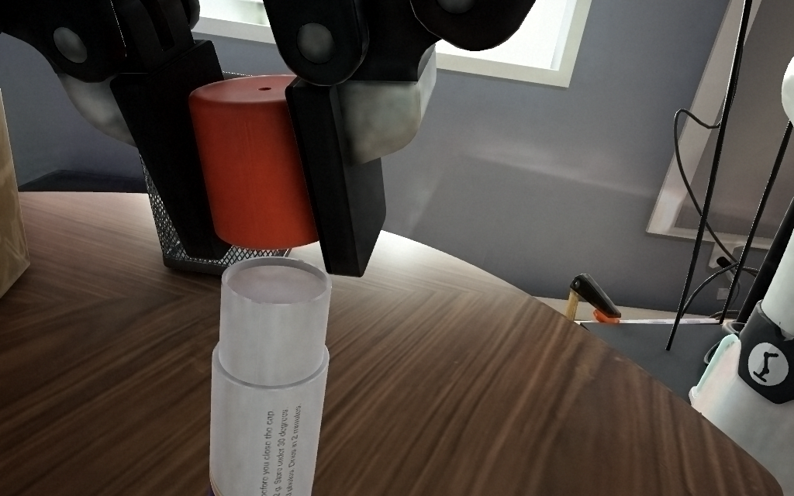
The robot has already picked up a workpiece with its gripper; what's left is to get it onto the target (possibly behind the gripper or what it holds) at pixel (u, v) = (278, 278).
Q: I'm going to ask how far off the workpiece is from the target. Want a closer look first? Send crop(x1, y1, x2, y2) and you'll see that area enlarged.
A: crop(40, 50, 430, 440)
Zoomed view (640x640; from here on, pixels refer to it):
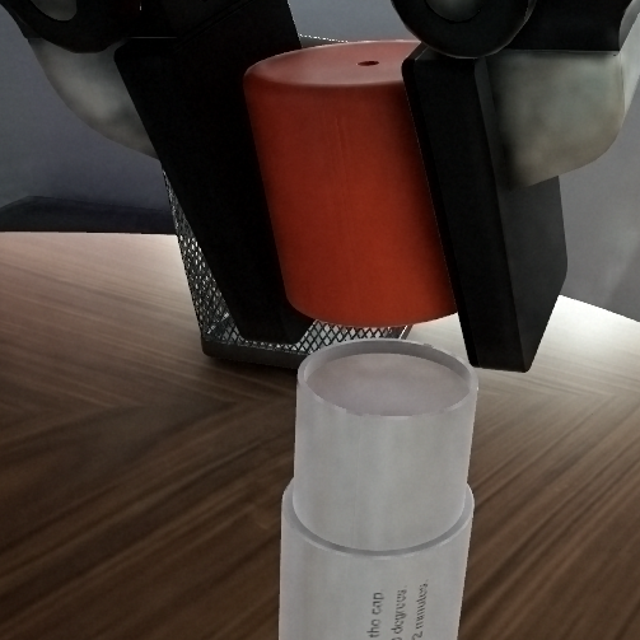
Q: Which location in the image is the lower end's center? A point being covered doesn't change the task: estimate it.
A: (398, 276)
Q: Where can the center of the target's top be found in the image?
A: (390, 374)
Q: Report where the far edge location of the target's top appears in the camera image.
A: (393, 337)
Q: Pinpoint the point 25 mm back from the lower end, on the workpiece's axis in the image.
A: (369, 70)
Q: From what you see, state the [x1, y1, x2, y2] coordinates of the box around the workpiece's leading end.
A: [286, 234, 506, 329]
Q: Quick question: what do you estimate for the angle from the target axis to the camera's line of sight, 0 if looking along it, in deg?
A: 63°
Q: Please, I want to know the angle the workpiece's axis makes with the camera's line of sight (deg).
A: 65°
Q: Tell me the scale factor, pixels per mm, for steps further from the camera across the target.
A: 3.5
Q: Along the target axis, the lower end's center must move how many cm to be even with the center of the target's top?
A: 1.39 cm
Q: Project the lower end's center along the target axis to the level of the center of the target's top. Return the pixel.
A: (391, 375)
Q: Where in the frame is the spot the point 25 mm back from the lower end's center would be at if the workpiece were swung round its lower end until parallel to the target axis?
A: (413, 68)
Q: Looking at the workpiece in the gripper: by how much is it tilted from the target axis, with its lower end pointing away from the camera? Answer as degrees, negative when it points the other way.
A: 5
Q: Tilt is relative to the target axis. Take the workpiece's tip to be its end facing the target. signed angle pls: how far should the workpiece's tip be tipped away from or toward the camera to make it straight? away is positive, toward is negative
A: -5°
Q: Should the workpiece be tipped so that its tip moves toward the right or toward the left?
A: Its tip should move toward the left.
